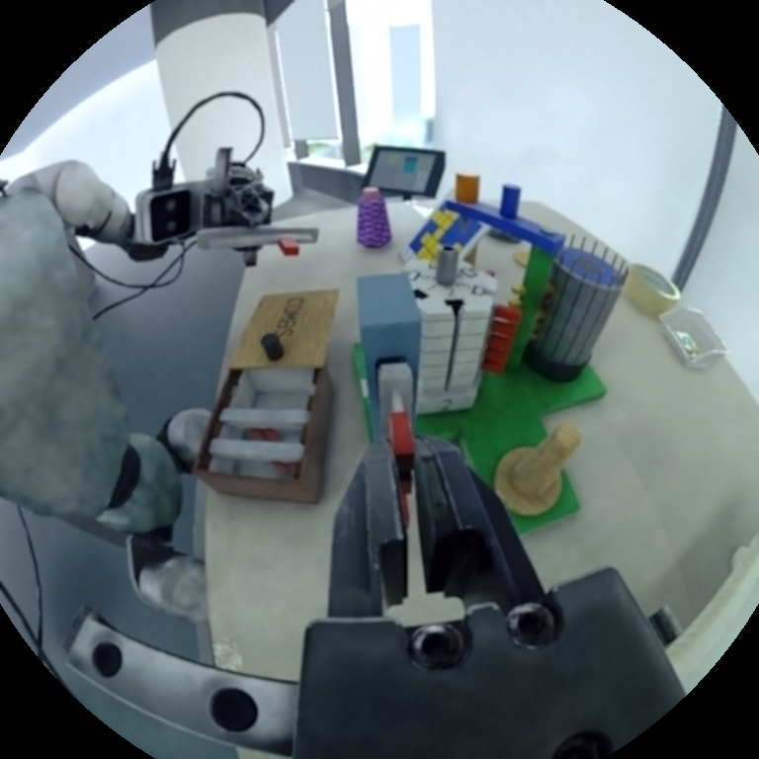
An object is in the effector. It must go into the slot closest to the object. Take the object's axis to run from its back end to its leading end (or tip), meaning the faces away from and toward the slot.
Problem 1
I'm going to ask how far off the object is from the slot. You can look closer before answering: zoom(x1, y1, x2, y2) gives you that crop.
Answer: zoom(260, 290, 570, 600)
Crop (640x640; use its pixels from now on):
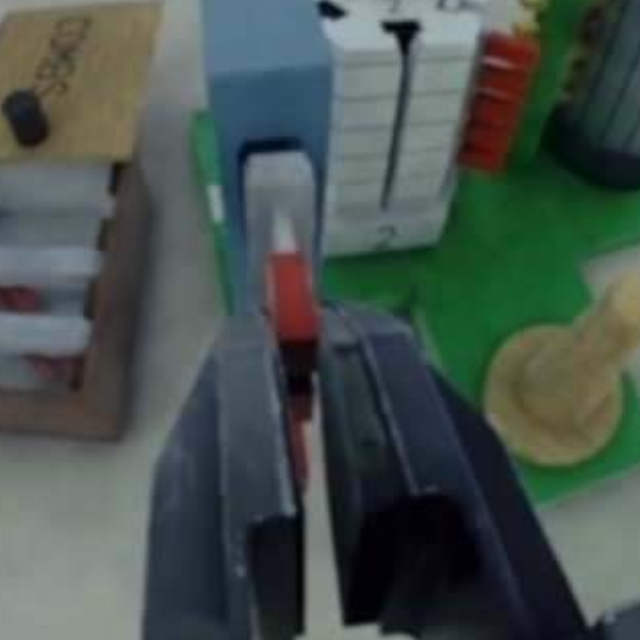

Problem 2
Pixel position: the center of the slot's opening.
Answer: (274, 263)

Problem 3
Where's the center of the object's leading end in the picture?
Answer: (278, 307)

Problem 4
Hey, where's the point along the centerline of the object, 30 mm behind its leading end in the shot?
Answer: (292, 422)

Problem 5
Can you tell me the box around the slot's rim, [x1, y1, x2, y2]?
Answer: [235, 135, 305, 343]

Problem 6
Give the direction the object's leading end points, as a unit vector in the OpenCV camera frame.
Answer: [-0.05, -0.58, 0.81]

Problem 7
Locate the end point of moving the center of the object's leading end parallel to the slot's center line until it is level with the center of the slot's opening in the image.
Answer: (271, 260)

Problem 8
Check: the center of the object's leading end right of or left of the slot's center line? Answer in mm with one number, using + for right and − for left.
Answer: -0.4

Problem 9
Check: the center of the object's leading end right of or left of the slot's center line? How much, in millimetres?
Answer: Left, 0.4 mm

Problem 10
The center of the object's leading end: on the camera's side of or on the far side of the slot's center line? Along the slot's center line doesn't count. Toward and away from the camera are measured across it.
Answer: Camera's side

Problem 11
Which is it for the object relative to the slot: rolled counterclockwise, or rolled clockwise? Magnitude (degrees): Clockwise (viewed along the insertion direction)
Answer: Clockwise, 1.5°

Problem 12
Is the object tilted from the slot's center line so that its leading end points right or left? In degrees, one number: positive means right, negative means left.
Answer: 0.5

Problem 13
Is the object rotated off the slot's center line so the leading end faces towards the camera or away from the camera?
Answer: Away

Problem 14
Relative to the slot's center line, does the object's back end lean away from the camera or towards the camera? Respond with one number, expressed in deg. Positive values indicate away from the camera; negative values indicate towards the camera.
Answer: -14.1

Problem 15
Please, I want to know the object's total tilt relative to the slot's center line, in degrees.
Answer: 14.1°
